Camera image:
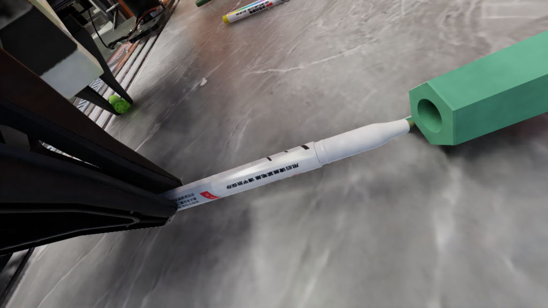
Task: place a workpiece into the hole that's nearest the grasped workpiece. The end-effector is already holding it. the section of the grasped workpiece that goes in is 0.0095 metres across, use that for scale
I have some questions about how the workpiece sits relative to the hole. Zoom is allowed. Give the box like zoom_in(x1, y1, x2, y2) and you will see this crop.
zoom_in(320, 40, 510, 230)
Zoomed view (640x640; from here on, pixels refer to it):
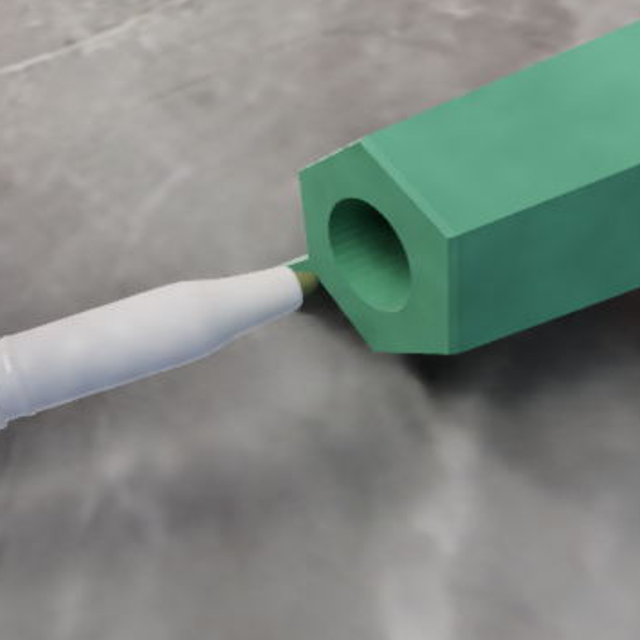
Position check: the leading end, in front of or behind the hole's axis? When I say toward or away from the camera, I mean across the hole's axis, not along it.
behind
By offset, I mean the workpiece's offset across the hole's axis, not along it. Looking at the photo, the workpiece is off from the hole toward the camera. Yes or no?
No
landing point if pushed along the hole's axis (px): [354, 264]
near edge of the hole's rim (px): [401, 241]
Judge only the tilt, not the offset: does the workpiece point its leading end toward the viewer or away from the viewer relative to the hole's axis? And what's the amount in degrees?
toward, 6 degrees
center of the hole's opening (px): [367, 255]
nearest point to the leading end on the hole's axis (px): [329, 270]
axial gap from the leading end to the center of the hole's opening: 3 mm
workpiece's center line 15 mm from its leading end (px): [157, 330]
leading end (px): [318, 278]
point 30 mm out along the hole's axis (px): [51, 380]
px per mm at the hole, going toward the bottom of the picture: 11.0
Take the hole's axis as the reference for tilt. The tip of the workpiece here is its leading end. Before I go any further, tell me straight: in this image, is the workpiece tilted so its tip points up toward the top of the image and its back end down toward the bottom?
No
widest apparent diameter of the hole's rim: 124 px
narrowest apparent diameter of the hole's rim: 67 px
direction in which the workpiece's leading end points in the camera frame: [0.91, -0.31, -0.29]
